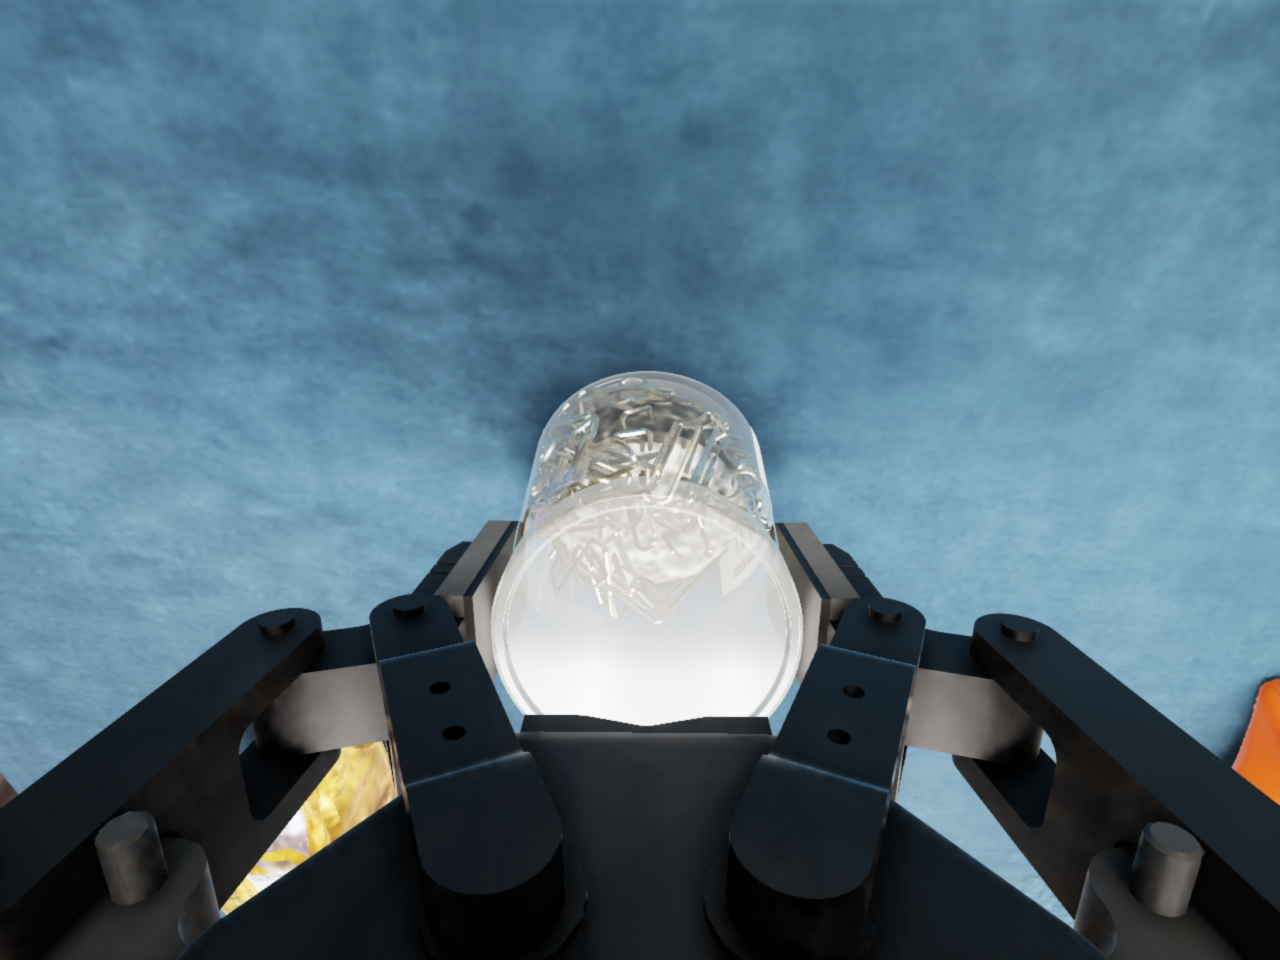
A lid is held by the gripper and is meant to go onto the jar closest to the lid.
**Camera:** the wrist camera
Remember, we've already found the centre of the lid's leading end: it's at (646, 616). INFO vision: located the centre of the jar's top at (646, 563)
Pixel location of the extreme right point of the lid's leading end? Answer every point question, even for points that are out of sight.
(794, 619)
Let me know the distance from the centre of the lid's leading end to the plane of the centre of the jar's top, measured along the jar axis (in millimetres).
12.0
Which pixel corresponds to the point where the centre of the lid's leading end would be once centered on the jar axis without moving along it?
(645, 605)
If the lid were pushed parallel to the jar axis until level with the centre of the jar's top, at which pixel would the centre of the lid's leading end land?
(647, 574)
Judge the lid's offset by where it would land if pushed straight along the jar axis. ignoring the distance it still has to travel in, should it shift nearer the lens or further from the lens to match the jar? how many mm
nearer the lens, 3.1 mm
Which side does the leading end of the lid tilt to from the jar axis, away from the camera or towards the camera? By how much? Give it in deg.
18° away
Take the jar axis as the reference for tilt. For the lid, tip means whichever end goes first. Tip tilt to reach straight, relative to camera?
18° toward the camera.
